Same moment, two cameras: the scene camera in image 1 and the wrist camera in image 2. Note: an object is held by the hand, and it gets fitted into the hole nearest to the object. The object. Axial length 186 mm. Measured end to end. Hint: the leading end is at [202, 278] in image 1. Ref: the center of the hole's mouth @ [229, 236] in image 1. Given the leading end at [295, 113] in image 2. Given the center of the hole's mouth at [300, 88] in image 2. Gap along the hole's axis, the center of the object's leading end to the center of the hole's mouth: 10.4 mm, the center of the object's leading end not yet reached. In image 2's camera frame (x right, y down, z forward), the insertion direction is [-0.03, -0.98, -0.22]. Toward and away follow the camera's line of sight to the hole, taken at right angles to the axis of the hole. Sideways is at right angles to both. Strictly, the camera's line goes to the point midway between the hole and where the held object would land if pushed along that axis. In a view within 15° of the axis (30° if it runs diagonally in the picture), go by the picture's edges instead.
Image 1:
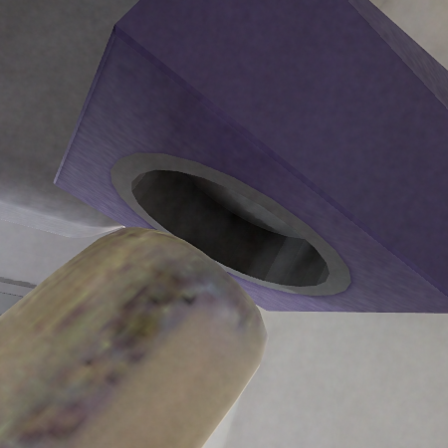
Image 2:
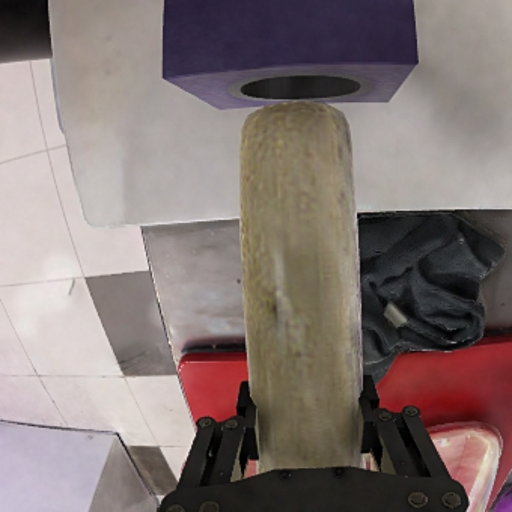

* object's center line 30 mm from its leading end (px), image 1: [88, 401]
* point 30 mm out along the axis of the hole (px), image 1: [152, 364]
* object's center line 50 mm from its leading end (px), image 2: [299, 232]
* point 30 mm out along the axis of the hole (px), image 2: [302, 159]
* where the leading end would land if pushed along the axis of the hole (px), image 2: [294, 89]
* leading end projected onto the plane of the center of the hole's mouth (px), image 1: [226, 239]
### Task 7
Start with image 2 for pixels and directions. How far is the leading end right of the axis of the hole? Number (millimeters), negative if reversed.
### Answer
-3
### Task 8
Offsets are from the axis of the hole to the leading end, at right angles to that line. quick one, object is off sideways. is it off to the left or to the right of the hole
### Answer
to the left
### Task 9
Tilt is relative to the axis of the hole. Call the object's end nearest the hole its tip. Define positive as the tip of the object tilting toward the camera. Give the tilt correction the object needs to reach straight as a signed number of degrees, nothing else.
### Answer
12.4
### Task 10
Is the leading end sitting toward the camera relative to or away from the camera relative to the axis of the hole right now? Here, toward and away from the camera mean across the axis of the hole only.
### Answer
away
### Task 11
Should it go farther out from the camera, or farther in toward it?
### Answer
Farther in toward the camera, 1 mm.
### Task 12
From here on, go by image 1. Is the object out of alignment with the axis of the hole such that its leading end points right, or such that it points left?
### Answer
right
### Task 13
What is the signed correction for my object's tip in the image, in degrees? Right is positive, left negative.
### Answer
-11.6°
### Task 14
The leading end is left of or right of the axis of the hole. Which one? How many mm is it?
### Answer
0 mm
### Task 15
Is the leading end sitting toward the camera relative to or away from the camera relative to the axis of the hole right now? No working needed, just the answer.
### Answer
away
